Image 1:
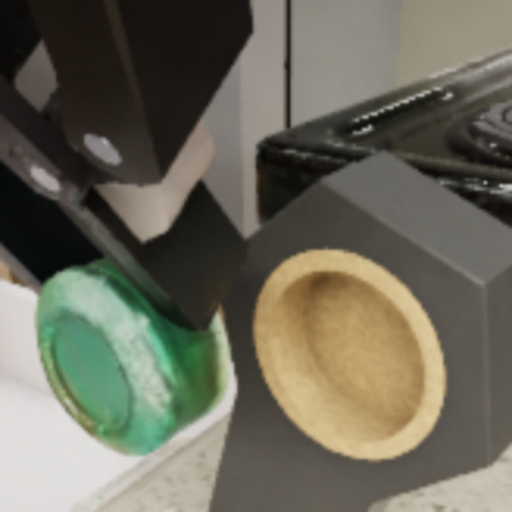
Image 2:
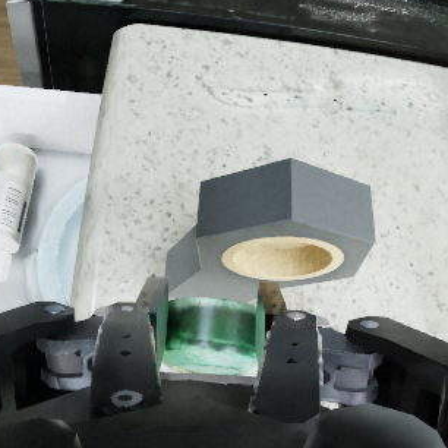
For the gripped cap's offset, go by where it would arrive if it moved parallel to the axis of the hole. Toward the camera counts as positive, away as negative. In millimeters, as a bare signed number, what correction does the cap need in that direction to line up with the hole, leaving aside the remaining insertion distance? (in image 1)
16.5
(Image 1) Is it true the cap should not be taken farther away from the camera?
Yes
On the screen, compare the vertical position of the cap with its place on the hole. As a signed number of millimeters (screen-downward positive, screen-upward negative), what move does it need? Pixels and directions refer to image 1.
+25.3 mm
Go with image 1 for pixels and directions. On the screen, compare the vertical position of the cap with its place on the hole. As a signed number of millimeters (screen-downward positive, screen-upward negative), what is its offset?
-25.3 mm
